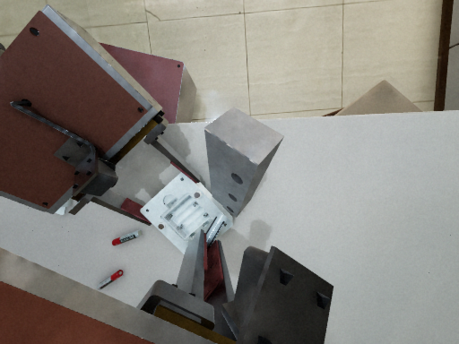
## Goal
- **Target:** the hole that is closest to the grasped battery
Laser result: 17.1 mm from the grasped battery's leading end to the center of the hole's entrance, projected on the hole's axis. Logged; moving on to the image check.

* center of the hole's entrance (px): [232, 197]
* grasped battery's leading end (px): [223, 214]
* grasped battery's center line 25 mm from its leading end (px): [208, 239]
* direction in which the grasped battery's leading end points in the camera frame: [0.52, -0.80, 0.31]
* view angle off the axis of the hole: 71 degrees
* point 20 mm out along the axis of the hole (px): [218, 213]
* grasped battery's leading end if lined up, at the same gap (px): [220, 210]
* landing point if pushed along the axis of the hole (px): [234, 201]

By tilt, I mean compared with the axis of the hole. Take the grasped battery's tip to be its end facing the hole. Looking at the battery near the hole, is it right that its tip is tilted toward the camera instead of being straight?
Yes

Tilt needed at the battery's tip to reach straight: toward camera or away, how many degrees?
Away, 9°

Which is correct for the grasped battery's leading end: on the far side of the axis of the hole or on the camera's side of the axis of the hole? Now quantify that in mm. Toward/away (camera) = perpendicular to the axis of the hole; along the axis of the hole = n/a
Unclear from this view: probably between 1.0 mm to the far side and 14.0 mm to the far side. A closer look or another angle would help.
